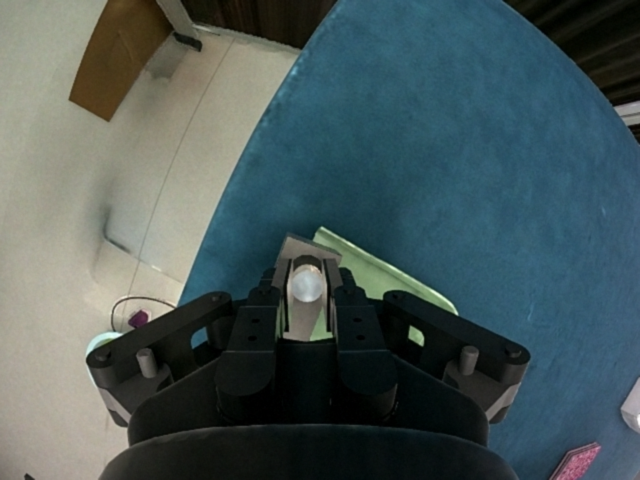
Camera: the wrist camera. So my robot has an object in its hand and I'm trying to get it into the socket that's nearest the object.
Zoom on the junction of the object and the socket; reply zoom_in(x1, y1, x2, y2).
zoom_in(260, 220, 360, 320)
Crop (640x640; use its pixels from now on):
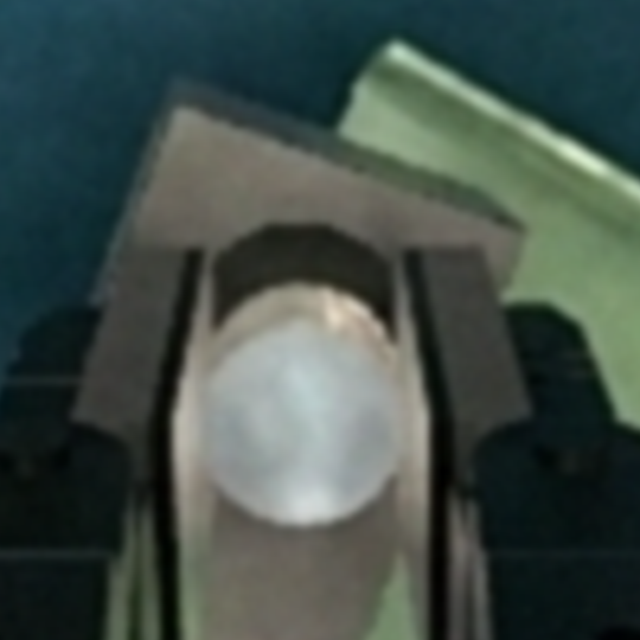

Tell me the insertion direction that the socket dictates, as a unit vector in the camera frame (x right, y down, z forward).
[-0.10, -0.10, 0.99]

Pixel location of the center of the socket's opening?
[298, 338]

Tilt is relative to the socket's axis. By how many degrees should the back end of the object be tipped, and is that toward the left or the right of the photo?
3°, toward the right.

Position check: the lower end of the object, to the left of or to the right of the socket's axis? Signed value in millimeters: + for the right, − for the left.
0.0

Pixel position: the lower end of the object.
[300, 377]

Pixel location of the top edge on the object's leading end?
[299, 282]

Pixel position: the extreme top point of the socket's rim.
[297, 222]

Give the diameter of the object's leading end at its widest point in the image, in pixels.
193 px

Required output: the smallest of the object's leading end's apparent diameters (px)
186 px

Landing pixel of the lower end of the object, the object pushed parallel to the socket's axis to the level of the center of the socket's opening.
[298, 371]

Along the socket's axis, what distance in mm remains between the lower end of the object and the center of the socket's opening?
Hard to tell from nearly end-on: roughly 0 to 9 mm. A look from the side would settle it.

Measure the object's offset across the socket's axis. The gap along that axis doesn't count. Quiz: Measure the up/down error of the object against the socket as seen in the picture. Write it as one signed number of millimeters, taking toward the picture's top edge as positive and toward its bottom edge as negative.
-2.9 mm

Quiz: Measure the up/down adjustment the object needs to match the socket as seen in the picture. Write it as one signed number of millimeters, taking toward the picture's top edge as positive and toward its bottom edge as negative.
+2.9 mm
